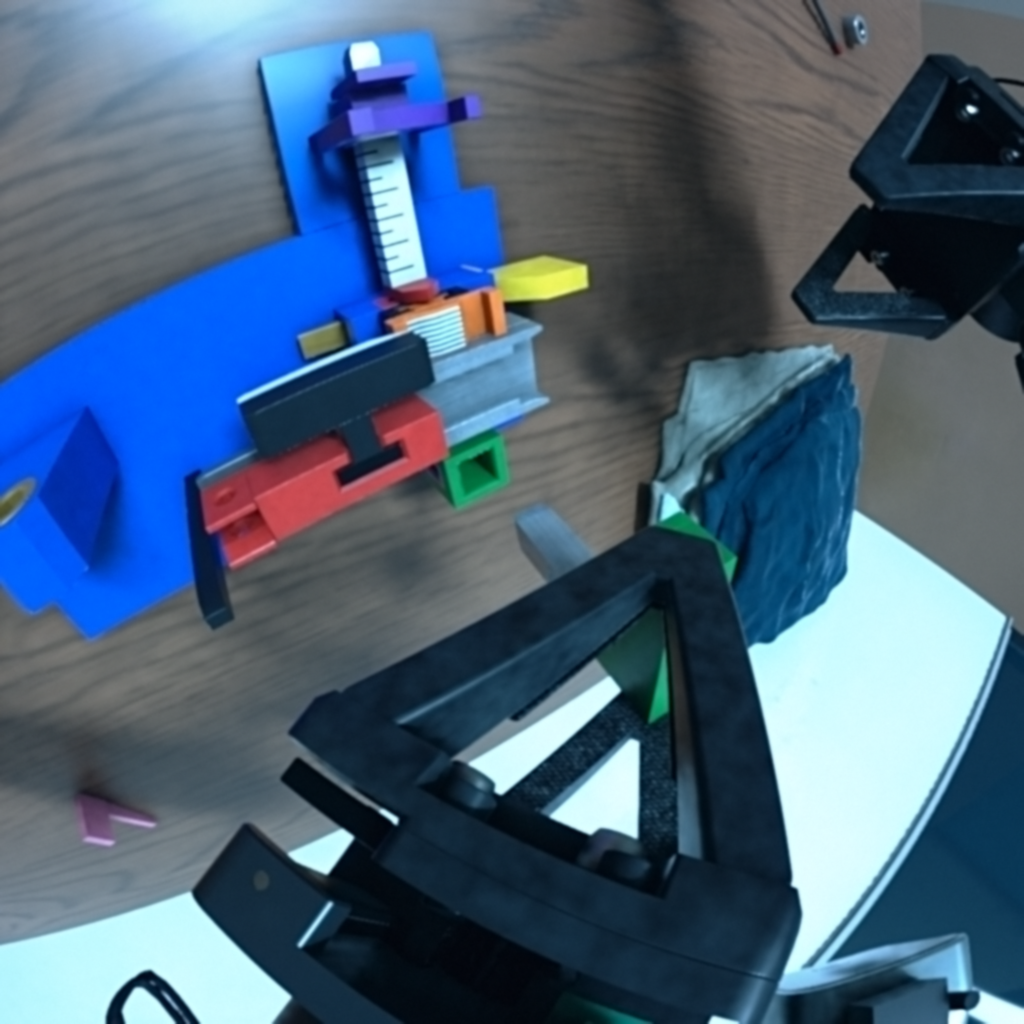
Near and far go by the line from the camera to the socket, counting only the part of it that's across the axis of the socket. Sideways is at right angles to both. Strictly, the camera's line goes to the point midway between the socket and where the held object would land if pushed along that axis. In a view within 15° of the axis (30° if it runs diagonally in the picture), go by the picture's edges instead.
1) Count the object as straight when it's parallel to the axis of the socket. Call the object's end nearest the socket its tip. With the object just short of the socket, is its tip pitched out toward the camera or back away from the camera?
Back away from the camera
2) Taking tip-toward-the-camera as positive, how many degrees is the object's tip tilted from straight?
-3 degrees
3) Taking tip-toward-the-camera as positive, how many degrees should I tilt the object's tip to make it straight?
3 degrees
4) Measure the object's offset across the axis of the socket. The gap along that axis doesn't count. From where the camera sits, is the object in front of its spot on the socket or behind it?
behind
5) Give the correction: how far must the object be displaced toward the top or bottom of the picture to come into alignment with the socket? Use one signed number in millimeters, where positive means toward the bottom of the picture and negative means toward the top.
-1.0 mm
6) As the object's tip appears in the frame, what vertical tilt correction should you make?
Tip tilted down
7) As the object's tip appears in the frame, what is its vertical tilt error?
Tip tilted up
